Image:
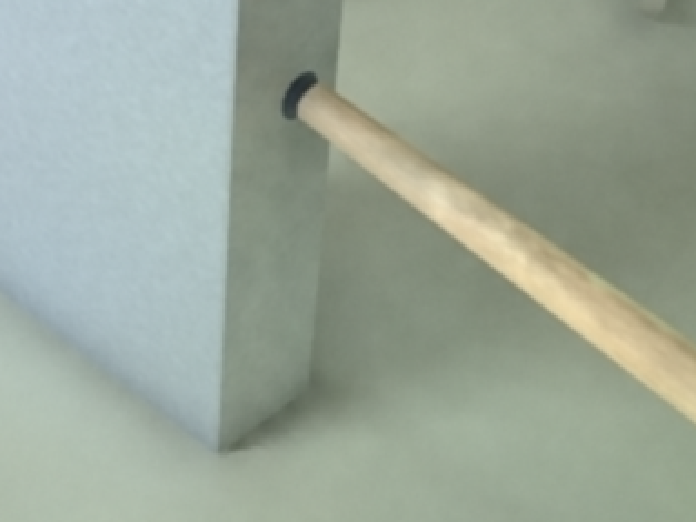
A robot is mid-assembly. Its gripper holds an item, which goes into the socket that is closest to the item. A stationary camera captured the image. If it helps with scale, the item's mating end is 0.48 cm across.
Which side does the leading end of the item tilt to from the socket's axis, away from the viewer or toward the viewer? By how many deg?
8 degrees toward
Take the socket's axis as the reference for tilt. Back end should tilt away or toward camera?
toward
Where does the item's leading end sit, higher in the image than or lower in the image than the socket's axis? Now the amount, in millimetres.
0.2 mm higher
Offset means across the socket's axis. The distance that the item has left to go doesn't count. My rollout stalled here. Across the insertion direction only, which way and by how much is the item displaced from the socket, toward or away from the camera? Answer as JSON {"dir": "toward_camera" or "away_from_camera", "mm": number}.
{"dir": "toward_camera", "mm": 2.2}
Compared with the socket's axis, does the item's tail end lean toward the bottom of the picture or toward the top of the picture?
down
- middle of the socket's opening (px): (299, 95)
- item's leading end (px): (310, 99)
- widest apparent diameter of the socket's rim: 54 px
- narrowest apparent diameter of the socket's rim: 28 px
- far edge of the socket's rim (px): (311, 102)
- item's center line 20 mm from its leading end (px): (465, 213)
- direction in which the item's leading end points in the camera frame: [-0.65, -0.57, 0.50]
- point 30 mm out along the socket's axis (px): (545, 228)
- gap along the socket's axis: 2.6 mm
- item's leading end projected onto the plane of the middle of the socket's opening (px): (290, 88)
